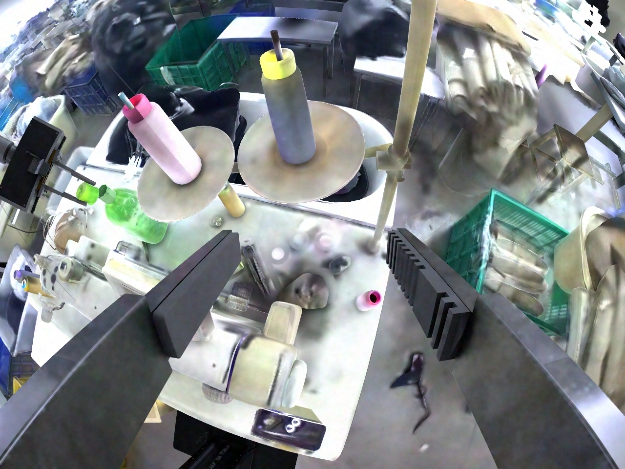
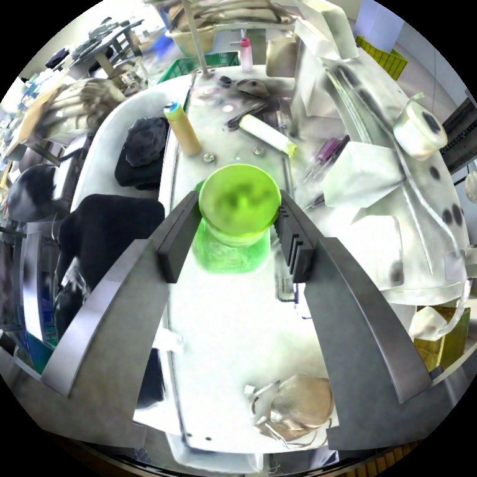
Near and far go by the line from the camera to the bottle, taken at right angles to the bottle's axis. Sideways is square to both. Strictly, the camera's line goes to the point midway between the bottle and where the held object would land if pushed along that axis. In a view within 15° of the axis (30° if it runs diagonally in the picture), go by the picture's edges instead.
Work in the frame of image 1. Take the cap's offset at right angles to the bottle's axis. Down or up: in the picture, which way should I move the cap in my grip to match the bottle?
up
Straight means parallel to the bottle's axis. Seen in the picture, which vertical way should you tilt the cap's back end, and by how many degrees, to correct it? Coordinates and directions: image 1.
Up, 4°
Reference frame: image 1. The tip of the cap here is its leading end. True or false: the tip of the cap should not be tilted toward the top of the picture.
True
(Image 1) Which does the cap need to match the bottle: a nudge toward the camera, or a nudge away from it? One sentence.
It needs a nudge toward the camera.
